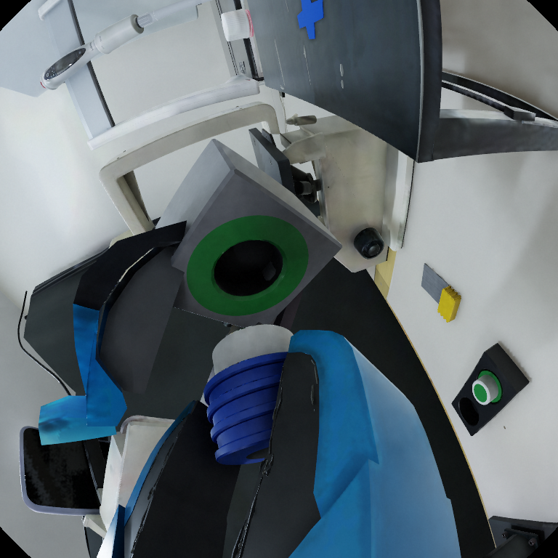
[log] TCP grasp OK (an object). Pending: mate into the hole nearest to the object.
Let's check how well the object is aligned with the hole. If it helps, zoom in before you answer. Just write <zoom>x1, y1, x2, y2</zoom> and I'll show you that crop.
<zoom>110, 210, 360, 460</zoom>
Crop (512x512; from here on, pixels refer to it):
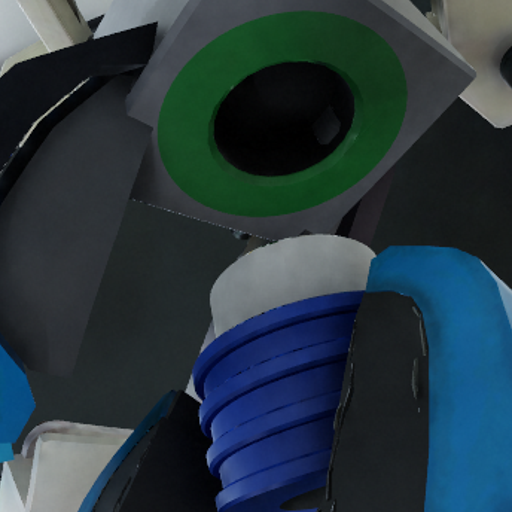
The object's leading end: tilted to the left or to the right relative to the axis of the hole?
right
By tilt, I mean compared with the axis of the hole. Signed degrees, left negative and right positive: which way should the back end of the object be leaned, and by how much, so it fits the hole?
+3.4°
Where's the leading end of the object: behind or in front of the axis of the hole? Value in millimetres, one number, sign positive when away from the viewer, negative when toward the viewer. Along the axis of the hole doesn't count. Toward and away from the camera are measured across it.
5.3
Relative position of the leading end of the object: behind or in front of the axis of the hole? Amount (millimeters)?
behind, 5.3 mm
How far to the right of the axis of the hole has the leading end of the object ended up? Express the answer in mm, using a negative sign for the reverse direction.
-9.8
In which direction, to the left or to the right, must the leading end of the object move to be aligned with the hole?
right
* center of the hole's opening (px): [287, 128]
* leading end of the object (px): [295, 285]
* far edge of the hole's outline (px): [303, 178]
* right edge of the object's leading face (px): [377, 258]
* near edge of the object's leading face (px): [272, 238]
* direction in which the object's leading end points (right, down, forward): [-0.28, -0.66, 0.70]
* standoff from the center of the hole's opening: 35.8 mm
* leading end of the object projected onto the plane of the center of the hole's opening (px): [252, 159]
